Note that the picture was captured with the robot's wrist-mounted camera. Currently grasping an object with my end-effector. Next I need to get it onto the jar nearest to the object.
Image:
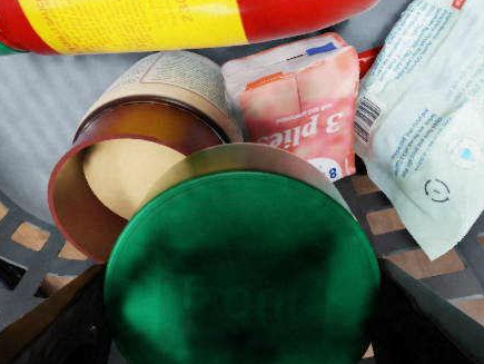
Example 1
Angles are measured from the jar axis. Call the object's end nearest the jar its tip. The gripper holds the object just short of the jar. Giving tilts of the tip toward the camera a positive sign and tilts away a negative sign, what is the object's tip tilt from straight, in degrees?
-15.9°

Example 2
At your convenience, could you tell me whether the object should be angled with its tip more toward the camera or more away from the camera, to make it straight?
Toward

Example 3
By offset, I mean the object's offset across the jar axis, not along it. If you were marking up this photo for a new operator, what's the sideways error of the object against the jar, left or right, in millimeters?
Right, 34 mm

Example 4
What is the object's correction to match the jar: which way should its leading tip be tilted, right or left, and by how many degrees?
Left, 2.5 degrees

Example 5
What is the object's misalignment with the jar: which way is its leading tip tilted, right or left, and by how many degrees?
Right, 2.5 degrees
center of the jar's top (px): (139, 212)
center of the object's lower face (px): (243, 250)
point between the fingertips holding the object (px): (242, 279)
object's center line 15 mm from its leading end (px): (243, 281)
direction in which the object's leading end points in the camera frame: [0.00, -0.20, 0.98]
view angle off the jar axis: 43.7°
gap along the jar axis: 1.2 cm
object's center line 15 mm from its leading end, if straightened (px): (241, 293)
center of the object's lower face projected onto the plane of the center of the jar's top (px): (244, 223)
